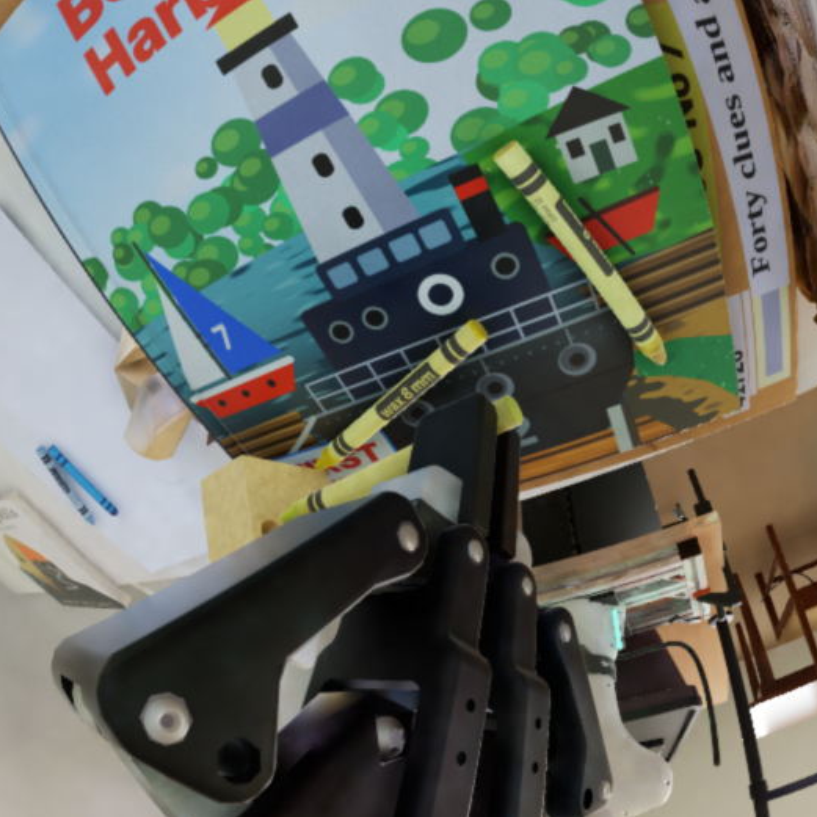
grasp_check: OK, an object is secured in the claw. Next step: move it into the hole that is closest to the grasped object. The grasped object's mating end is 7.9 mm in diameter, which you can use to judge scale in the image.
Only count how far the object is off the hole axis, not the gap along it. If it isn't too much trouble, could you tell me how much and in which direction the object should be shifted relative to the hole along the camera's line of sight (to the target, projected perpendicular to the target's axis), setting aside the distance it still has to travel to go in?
1.3 mm toward the camera

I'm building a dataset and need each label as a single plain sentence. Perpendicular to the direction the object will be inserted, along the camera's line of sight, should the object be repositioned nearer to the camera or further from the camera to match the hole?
It should be repositioned nearer to the camera.

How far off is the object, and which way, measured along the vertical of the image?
1.9 mm toward the top
